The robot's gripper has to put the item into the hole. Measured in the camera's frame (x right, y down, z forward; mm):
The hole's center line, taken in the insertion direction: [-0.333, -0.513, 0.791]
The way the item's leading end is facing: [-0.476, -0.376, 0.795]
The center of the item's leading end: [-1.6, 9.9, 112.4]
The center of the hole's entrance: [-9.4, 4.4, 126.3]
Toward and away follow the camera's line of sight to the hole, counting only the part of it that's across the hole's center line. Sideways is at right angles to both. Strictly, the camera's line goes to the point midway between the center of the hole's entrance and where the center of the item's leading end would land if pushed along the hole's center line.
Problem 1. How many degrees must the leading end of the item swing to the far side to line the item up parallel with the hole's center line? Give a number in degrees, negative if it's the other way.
-3.1

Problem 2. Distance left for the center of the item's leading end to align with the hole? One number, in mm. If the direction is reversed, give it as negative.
3.4

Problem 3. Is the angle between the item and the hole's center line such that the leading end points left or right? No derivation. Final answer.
left

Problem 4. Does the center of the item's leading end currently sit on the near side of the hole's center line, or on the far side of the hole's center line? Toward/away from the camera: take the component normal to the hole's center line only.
near side
